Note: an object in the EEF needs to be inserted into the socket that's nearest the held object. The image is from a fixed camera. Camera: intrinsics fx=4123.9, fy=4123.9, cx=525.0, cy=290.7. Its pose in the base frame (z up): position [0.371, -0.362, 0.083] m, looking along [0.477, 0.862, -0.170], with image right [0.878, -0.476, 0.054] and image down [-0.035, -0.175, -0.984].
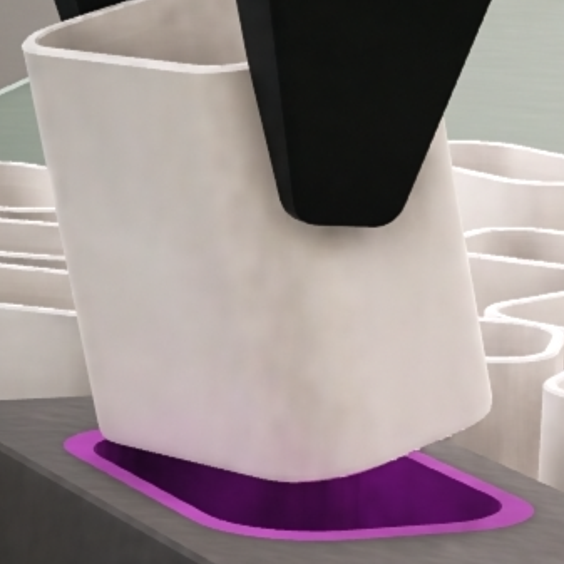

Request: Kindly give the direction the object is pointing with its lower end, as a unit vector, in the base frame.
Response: [0.24, 0.00, -0.97]

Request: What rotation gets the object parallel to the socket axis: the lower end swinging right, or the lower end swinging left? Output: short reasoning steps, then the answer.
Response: Lower end at (294, 421)
30 mm back along its center line: (241, 138)
If it were straight, that would be at (307, 128)
The difference has a component of 65.4 px left
At about 10.02 px/mm, that's 65.4 / 10.02 = 6.5 mm
Its back end leans asin(6.5 / 30) = 13° that way, so its lower end points right
Answer: left

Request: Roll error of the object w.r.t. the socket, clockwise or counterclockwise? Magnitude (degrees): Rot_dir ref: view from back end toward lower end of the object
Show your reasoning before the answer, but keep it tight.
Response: Across its lower end, its midline runs from (187, 465) to (396, 379)
Matched to the socket, that would run from (173, 459) to (411, 383)
So it's rolled about 12° counterclockwise
Answer: 12° counterclockwise

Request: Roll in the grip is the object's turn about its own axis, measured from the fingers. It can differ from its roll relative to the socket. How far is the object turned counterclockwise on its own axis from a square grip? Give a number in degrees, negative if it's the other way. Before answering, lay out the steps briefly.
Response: Across its lower end, its midline runs from (187, 465) to (396, 379)
Square in the fingers, that would run from (172, 459) to (412, 384)
So it's rolled about 13° counterclockwise
Answer: 13

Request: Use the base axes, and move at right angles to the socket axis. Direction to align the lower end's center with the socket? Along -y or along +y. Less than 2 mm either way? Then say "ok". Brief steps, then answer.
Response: Move right ≈ 0.2 mm, along [0.90, -0.44, 0.00]
Move farther from the camera ≈ 0.1 mm, along [0.44, 0.90, 0.00]
y: 0.2 × -0.44 + 0.1 × 0.9 = 0.0 mm
Answer: ok

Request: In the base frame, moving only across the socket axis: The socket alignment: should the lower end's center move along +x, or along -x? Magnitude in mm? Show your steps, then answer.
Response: Move right ≈ 0.2 mm, along [0.90, -0.44, 0.00]
Move farther from the camera ≈ 0.1 mm, along [0.44, 0.90, 0.00]
x: 0.2 × 0.9 + 0.1 × 0.44 = 0.2 mm
Answer: 0.2 mm +x

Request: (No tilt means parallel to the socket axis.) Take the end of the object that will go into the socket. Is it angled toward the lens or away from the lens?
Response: Away from the lens

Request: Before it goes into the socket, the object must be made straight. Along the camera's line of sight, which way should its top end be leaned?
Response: Away from the camera

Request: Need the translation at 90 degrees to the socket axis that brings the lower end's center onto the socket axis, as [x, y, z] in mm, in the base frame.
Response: [0.2, 0.0, 0.0]
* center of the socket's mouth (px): (293, 475)
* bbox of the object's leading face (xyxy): [100, 363, 493, 485]
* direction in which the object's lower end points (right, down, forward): [0.16, 0.95, 0.28]
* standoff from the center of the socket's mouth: 5.7 mm
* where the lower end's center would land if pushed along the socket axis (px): (291, 476)
